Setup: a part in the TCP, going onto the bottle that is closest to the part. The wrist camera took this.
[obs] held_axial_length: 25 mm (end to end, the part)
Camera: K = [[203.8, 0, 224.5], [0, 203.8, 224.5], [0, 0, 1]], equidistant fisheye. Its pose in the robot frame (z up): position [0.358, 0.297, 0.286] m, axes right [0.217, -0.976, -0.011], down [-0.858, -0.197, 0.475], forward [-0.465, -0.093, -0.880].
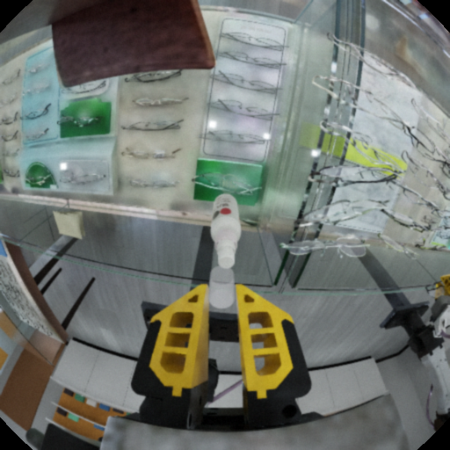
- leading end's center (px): [222, 275]
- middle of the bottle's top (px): [226, 262]
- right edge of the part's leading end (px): [234, 275]
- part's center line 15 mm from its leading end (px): [221, 289]
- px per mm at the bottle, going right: 1.3
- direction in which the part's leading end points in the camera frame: [0.01, -0.38, 0.92]
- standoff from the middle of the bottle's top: 16 mm
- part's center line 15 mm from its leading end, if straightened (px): [221, 291]
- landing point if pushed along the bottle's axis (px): [222, 261]

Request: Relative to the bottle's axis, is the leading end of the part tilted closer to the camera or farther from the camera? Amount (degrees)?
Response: 6° farther

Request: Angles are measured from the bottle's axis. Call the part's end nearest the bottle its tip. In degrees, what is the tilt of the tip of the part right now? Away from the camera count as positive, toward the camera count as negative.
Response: +6°

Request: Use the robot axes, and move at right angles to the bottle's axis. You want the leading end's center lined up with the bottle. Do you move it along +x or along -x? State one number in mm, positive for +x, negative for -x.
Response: -1

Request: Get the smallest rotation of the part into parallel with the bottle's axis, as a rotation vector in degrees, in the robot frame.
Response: [1, -6, 0]

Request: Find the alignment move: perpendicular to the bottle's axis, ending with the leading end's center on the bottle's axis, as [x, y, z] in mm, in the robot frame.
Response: [-1.0, -3.0, 0.0]
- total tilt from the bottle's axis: 6°
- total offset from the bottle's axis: 3 mm
